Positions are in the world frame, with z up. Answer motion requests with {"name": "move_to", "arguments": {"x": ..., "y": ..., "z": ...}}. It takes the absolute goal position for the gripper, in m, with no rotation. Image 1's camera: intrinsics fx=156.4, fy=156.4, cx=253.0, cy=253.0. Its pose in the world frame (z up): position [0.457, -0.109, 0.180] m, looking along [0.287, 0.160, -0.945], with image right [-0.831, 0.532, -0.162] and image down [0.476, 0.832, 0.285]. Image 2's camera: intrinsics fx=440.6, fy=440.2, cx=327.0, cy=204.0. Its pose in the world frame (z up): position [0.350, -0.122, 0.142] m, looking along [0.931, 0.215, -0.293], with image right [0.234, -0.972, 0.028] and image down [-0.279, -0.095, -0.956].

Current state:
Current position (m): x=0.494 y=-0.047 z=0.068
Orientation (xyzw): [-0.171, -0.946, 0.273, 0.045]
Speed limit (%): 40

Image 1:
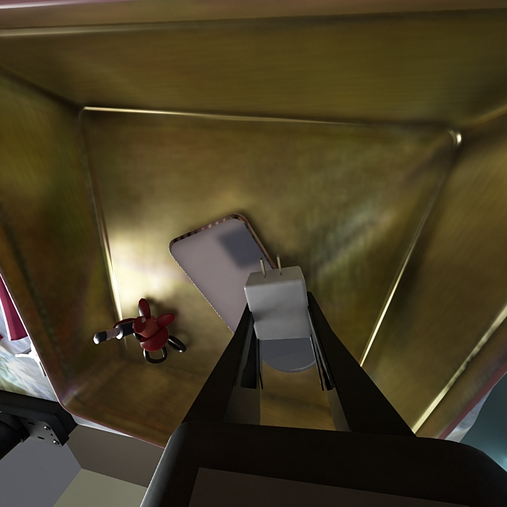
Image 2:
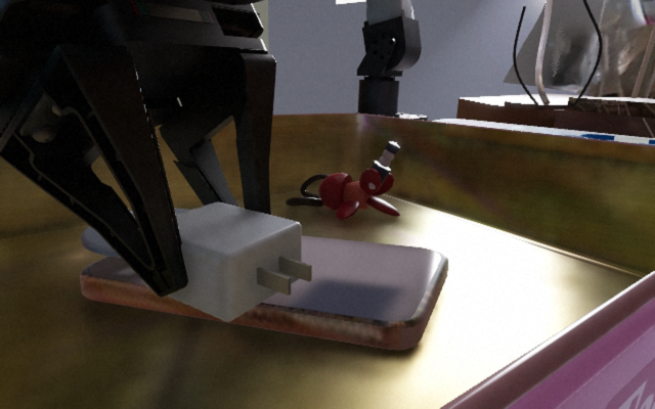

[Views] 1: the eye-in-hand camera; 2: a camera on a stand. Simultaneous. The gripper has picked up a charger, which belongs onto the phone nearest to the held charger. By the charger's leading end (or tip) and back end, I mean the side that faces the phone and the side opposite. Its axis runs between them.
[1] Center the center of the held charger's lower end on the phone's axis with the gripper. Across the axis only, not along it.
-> {"name": "move_to", "arguments": {"x": 0.524, "y": -0.058, "z": 0.068}}
